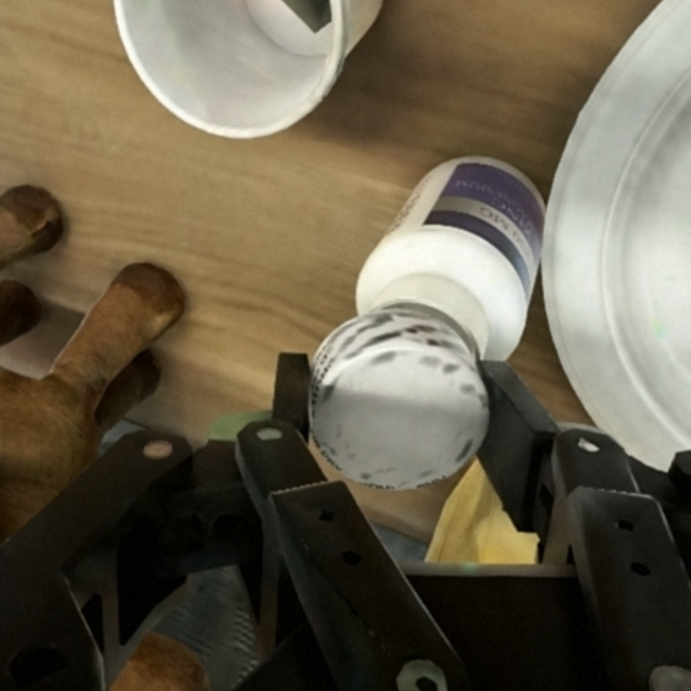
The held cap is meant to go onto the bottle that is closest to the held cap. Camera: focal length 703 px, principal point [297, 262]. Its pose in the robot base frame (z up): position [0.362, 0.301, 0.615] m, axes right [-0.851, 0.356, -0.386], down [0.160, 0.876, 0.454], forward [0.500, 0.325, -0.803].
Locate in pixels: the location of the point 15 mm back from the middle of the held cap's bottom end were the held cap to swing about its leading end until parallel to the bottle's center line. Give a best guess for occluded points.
[371, 417]
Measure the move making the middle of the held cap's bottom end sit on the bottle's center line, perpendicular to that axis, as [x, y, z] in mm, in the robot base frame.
[-3.5, 0.7, 0.0]
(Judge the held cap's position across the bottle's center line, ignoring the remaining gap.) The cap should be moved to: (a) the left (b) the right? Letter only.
b
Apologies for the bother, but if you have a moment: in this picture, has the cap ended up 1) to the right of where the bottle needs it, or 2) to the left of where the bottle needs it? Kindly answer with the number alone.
2
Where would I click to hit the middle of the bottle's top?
[417, 352]
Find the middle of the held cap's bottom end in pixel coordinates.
[390, 377]
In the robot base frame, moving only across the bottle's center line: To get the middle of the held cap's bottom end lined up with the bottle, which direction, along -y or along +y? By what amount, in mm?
+y, 0.7 mm
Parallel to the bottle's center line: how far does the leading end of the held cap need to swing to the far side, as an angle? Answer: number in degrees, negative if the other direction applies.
-12
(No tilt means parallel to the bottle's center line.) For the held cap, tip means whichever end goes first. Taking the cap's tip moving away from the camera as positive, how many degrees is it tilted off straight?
12°
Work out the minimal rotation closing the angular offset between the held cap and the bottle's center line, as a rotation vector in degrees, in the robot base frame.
[3, 23, 0]
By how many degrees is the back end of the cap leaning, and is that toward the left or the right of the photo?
20°, toward the right.
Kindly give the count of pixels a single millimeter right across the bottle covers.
4.1
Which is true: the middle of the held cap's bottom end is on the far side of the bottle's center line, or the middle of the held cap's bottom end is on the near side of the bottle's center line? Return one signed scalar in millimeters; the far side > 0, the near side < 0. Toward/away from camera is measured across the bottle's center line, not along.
1.6
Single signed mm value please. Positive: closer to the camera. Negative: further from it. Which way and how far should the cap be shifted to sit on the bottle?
1.6
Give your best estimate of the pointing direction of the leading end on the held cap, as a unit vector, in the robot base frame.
[0.39, -0.06, -0.92]
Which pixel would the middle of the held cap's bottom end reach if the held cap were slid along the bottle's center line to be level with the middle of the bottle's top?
[403, 351]
